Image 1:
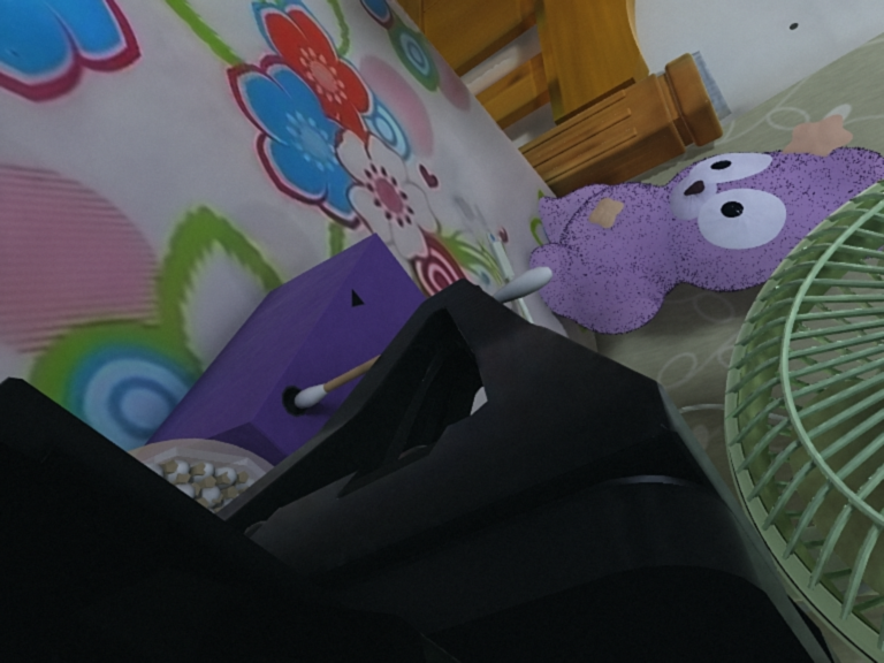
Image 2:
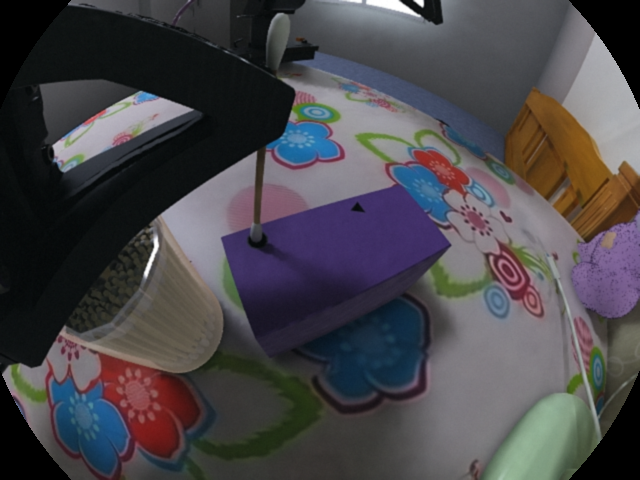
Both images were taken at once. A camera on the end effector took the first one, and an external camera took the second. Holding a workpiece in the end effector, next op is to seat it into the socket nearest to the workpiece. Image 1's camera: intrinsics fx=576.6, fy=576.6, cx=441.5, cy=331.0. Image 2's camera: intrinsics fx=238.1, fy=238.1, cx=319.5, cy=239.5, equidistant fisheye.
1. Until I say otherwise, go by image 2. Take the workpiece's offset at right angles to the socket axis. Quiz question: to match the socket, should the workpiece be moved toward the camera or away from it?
Away from it

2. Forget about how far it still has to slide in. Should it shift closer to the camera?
No

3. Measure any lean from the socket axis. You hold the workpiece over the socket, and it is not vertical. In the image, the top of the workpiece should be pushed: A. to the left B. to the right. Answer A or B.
A

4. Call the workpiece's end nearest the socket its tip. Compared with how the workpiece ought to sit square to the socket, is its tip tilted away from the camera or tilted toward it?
Toward it

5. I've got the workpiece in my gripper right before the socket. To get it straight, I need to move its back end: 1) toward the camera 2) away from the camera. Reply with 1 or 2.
1

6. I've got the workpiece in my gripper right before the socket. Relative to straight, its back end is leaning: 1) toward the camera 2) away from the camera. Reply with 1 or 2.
2
